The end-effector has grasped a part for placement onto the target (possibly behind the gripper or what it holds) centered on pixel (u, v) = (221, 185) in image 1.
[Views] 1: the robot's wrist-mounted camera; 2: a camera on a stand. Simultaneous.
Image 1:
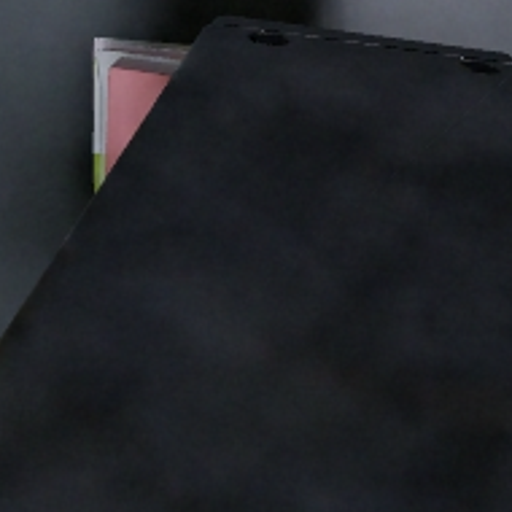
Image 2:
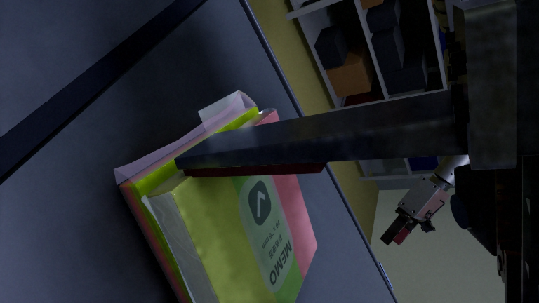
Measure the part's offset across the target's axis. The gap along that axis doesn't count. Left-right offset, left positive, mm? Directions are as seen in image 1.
-7 mm
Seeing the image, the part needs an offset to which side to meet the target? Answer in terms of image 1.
The left
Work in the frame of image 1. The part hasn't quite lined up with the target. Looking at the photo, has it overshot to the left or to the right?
It has overshot to the right.
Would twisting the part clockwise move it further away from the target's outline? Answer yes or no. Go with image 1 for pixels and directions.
Yes
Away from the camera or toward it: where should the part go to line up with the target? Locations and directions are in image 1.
Away from it
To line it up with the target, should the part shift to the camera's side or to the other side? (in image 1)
the other side
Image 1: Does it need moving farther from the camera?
Yes.
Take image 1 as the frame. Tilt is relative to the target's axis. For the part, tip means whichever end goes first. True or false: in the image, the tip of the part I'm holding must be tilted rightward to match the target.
False
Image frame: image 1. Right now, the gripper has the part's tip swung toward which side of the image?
Right
